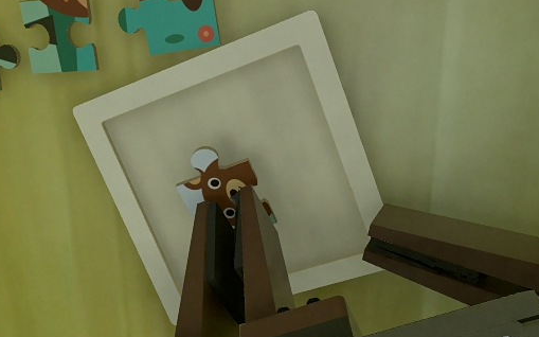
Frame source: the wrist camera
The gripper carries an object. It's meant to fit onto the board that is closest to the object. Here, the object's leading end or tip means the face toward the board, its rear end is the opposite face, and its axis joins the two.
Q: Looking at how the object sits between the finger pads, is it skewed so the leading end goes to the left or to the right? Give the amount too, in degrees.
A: Unclear from this view: probably between 14 deg left and 26 deg right. A closer look or another angle would help.
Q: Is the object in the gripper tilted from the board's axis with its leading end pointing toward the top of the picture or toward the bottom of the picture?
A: Up
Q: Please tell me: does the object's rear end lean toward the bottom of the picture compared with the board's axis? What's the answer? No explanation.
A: Yes
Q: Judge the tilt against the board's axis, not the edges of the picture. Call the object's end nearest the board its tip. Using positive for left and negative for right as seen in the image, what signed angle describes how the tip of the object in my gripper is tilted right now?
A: 9°
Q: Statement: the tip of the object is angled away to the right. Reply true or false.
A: false
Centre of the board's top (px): (236, 184)
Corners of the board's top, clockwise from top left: (102, 121), (299, 43), (373, 248), (184, 300)
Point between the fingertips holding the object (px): (238, 220)
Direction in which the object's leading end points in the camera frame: [0.00, -0.46, 0.89]
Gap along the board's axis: 19.4 mm
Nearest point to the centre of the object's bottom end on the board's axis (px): (226, 199)
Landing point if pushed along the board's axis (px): (237, 186)
